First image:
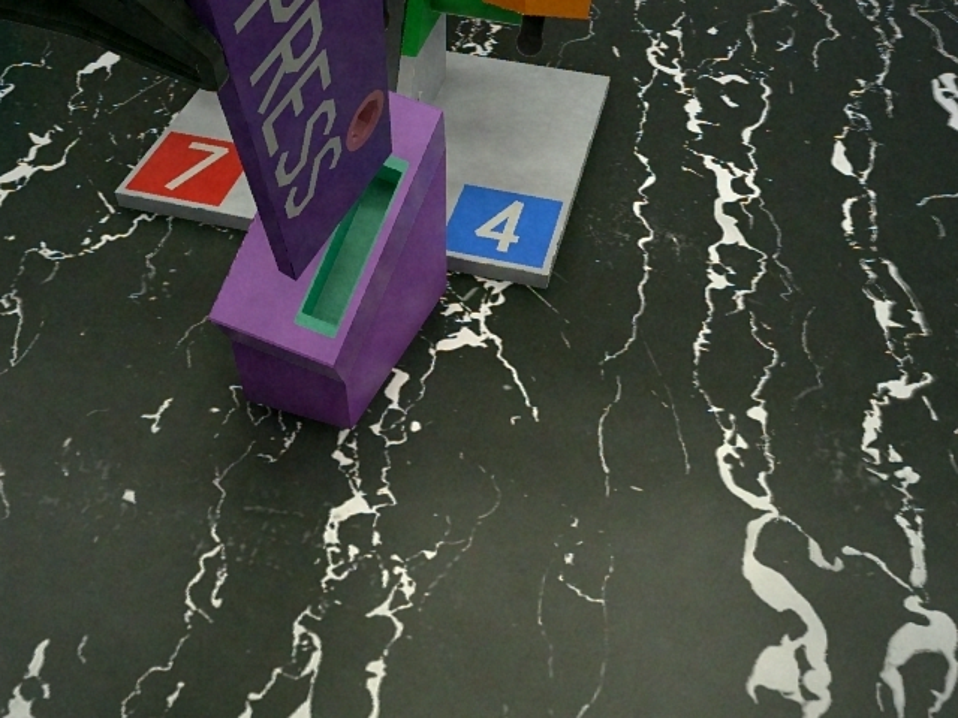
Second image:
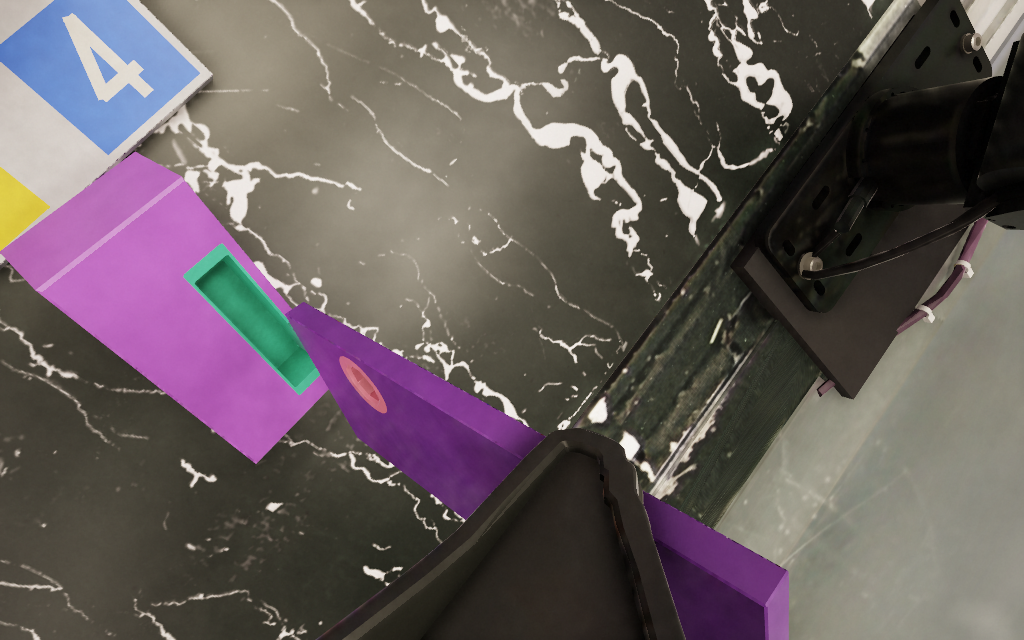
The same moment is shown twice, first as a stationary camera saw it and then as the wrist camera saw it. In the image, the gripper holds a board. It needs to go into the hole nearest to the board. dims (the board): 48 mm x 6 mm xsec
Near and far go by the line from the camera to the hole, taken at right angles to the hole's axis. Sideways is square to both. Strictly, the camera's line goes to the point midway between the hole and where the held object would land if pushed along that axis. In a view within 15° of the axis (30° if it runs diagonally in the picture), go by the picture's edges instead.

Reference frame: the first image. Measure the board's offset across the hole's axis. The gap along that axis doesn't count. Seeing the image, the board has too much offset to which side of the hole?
The left
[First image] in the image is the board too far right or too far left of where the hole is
too far left
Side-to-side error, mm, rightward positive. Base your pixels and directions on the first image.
-0.8 mm
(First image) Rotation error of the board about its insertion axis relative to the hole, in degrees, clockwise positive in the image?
+10
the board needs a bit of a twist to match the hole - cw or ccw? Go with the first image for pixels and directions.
ccw
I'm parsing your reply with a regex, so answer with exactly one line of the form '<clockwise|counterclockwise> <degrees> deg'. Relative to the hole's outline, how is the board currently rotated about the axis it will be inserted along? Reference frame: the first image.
clockwise 10 deg
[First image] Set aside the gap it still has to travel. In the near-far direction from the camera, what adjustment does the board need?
Move it farther from the camera.
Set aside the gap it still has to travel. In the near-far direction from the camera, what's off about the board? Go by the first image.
It's too near the camera.
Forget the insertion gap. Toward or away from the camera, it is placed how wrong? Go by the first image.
Too much toward the camera
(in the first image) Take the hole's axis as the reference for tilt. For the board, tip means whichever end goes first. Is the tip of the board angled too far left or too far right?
Too far left
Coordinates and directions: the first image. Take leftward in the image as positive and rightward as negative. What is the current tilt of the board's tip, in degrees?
5°
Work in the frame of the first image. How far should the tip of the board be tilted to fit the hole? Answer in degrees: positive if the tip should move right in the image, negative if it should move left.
+5°
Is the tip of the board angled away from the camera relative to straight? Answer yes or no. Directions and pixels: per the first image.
no
